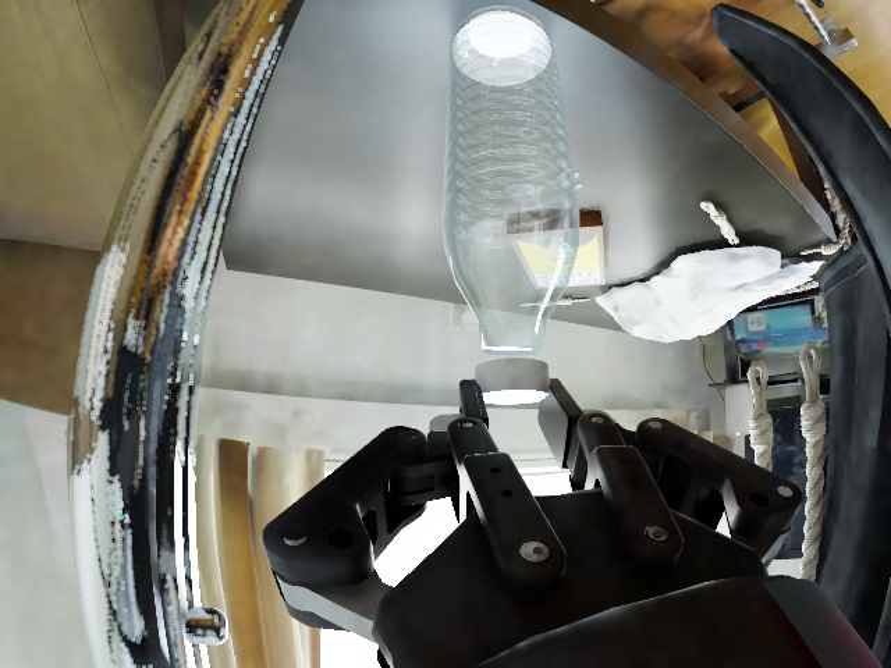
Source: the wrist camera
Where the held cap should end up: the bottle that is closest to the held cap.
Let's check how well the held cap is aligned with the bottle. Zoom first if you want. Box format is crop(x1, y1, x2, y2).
crop(450, 290, 590, 430)
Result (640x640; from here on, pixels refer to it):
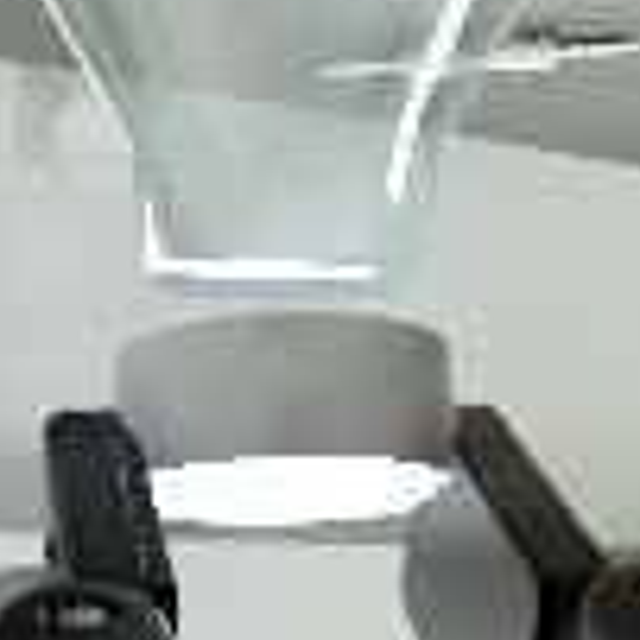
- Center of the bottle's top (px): [286, 277]
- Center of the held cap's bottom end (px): [282, 358]
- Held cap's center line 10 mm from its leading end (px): [285, 470]
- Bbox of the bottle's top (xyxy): [143, 249, 429, 301]
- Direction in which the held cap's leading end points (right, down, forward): [0.02, -0.94, 0.33]
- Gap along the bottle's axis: 7 mm
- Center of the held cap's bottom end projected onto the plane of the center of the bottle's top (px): [282, 278]
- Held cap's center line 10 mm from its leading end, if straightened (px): [282, 472]
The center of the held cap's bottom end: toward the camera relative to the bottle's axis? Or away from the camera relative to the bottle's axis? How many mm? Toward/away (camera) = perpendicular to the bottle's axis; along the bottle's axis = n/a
Can't tell exactly from this view: probably between 6 mm toward and 7 mm away. A closer look or another angle would help.
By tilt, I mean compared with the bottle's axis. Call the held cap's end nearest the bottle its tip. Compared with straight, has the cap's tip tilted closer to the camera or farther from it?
Farther from the camera.
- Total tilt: 7°
